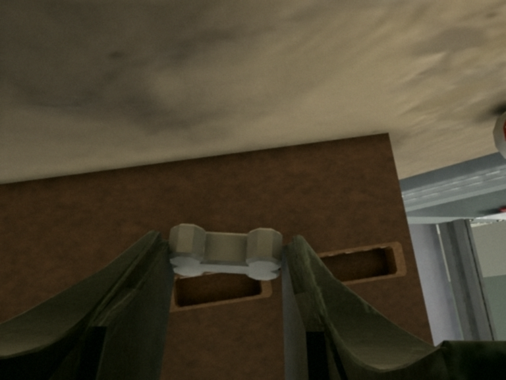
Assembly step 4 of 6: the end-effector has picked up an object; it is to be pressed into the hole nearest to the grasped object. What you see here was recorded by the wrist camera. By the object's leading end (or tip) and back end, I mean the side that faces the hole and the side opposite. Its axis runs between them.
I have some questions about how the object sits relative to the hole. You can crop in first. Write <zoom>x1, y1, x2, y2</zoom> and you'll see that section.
<zoom>110, 200, 280, 370</zoom>
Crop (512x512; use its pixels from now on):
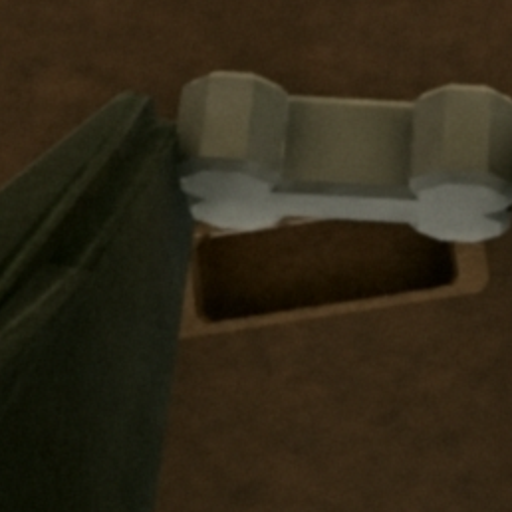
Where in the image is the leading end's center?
(351, 191)
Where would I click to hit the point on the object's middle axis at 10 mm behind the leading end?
(348, 153)
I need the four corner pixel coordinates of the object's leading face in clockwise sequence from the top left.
(214, 137), (495, 153), (492, 246), (202, 230)
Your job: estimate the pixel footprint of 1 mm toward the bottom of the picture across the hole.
8.2
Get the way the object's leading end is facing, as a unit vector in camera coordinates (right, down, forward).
[-0.02, 0.49, 0.87]
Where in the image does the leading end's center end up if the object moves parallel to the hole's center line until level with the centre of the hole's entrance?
(352, 208)
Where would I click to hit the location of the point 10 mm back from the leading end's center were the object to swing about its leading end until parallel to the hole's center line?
(350, 185)
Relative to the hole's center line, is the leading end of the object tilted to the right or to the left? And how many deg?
right, 1 deg
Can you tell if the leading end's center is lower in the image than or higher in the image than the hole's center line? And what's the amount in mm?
higher, 6.5 mm
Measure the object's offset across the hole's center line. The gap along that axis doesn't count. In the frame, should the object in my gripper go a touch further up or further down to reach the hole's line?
down
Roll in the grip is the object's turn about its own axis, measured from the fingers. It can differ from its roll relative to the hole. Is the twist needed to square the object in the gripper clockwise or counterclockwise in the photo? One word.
counterclockwise
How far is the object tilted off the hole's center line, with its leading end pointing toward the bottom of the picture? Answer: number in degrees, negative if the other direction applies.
18
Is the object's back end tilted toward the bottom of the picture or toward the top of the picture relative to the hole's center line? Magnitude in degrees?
up, 18 deg
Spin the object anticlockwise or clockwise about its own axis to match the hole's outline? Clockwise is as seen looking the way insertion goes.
anticlockwise
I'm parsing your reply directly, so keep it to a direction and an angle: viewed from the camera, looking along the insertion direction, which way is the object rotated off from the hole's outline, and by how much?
clockwise 12°
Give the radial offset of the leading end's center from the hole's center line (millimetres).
7.3 mm
